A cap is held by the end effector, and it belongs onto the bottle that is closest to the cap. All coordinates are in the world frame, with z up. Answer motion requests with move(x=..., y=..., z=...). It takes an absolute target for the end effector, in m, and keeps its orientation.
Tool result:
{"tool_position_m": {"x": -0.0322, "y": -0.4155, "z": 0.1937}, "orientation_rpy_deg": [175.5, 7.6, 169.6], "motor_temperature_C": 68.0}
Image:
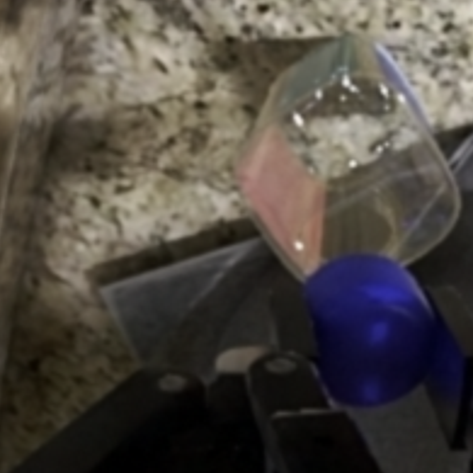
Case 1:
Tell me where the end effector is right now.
{"x": -0.0322, "y": -0.4155, "z": 0.1937}
